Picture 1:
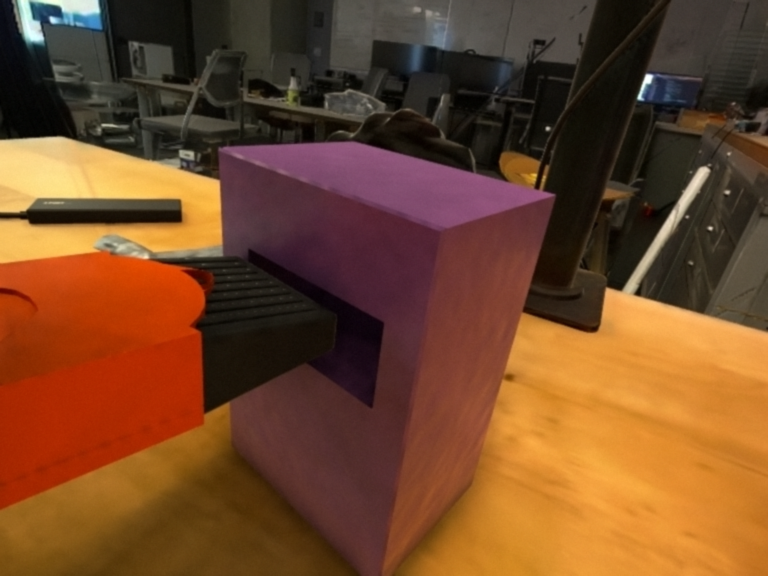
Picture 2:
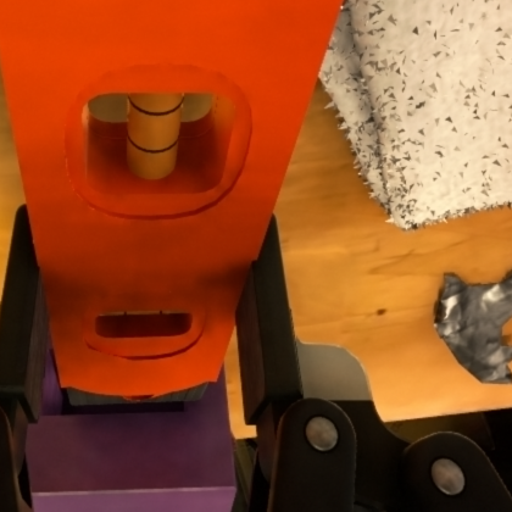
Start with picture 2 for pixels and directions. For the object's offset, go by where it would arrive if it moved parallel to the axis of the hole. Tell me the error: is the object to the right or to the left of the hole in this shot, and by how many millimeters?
To the right, 6 millimeters

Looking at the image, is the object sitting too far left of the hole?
No

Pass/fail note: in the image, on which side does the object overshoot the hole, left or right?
Right

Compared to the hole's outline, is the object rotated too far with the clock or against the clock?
against

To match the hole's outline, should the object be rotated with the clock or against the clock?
with

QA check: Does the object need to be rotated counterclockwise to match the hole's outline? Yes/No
No

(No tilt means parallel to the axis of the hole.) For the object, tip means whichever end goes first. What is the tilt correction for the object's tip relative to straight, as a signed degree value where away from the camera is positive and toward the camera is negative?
-3°

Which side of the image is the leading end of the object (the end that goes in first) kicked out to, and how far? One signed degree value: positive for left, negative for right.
3°

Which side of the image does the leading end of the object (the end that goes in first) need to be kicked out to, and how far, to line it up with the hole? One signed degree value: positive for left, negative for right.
-3°

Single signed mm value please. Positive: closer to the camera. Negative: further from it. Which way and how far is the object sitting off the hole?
5

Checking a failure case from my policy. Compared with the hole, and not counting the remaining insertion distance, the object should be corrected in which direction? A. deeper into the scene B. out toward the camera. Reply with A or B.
A

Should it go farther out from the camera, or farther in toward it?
Farther out from the camera, 5 mm.
